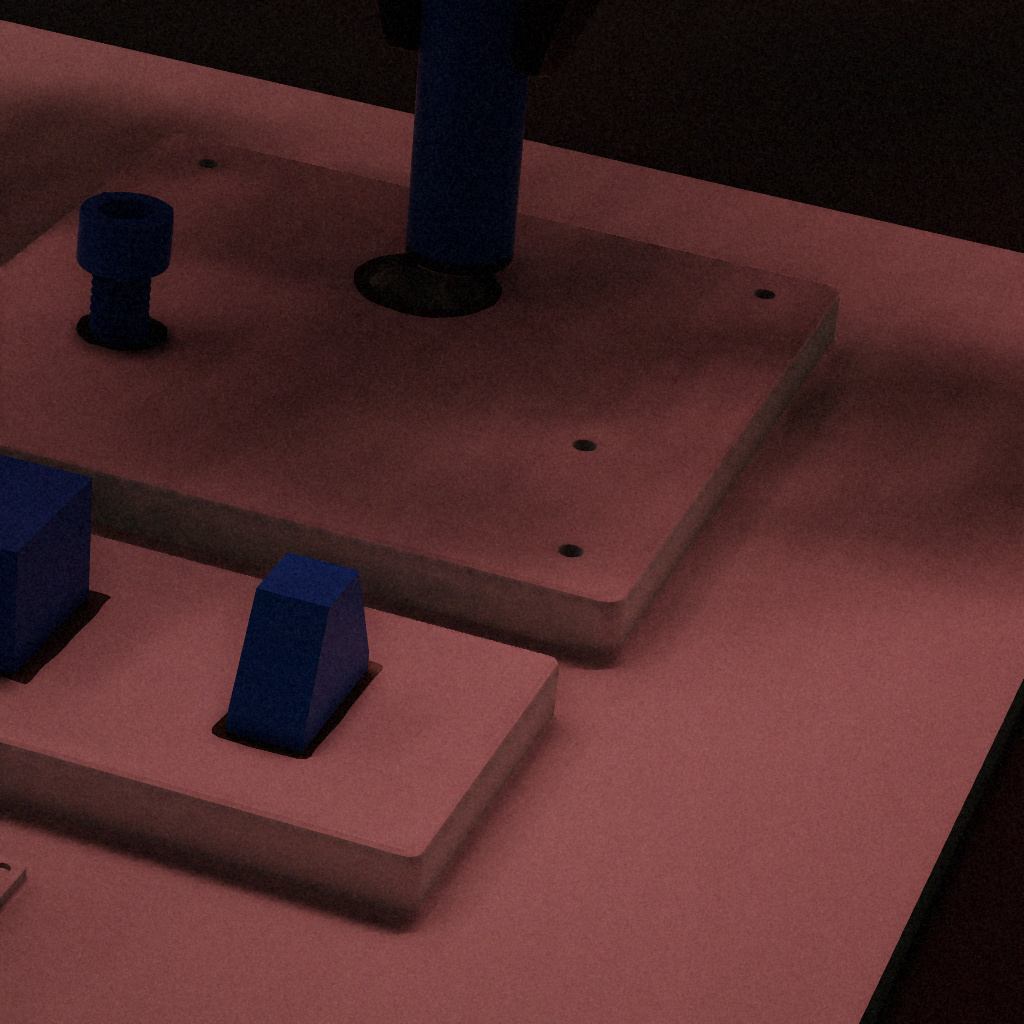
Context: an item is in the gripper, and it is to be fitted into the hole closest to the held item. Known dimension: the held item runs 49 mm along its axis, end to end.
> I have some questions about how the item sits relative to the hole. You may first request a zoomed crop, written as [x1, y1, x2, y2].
[270, 0, 780, 510]
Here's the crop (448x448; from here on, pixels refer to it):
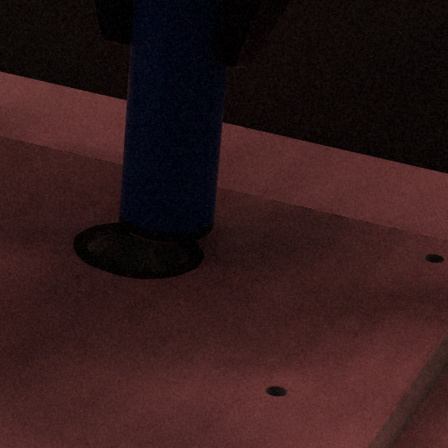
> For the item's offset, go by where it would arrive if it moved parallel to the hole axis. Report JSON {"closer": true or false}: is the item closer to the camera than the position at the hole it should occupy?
{"closer": false}
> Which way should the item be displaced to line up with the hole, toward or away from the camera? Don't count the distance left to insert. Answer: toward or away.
toward
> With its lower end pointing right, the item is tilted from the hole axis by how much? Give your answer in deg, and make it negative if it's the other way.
1
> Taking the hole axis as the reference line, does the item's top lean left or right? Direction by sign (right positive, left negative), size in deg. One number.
-1
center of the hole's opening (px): x=138, y=249
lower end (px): x=166, y=224
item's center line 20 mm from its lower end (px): x=174, y=114
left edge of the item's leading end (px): x=118, y=220
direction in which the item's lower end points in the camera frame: [-0.08, 0.87, 0.49]
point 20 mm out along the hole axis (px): x=148, y=138
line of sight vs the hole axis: 65 degrees
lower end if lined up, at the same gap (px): x=139, y=235
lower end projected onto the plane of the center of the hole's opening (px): x=164, y=237
